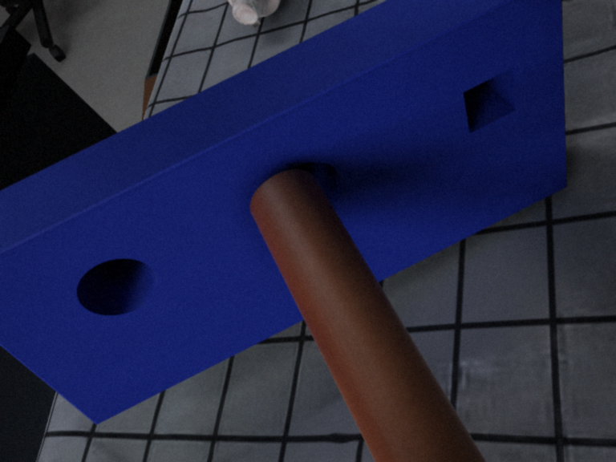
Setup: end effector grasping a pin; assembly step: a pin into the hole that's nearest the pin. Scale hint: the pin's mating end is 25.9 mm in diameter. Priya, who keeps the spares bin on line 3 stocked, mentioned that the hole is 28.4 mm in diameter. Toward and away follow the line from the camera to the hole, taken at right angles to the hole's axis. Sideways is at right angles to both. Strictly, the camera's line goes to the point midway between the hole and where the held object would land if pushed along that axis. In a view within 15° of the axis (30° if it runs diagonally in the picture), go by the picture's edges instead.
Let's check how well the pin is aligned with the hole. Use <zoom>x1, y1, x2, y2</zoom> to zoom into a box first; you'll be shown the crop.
<zoom>80, 60, 440, 420</zoom>
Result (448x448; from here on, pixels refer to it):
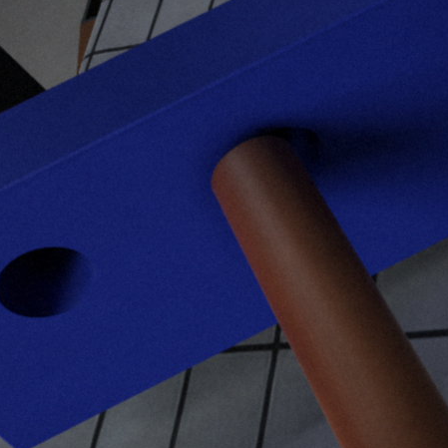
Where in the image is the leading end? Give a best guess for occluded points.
(252, 168)
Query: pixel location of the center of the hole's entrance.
(280, 166)
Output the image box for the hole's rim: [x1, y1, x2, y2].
[234, 126, 325, 203]
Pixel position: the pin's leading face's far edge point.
(266, 192)
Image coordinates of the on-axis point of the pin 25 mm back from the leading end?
(287, 231)
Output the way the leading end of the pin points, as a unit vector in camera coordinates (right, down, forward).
[-0.40, -0.71, 0.58]
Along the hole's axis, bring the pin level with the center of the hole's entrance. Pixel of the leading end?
(249, 161)
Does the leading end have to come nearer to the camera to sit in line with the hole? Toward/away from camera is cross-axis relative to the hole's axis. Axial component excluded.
No
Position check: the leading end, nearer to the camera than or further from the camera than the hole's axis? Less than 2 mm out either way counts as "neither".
Nearer
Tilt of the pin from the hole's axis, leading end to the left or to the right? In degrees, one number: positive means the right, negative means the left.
-1
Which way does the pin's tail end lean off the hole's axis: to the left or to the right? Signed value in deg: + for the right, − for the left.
1
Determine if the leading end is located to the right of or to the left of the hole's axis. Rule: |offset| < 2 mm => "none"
Left
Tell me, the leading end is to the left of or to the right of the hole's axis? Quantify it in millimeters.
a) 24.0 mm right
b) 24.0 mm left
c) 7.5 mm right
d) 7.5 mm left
d
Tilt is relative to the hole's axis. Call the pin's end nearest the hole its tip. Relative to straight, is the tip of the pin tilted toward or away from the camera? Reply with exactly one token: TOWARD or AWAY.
TOWARD
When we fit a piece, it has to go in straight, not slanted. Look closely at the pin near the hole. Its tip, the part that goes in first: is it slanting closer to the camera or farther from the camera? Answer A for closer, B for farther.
A
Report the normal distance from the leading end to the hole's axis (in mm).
10.6
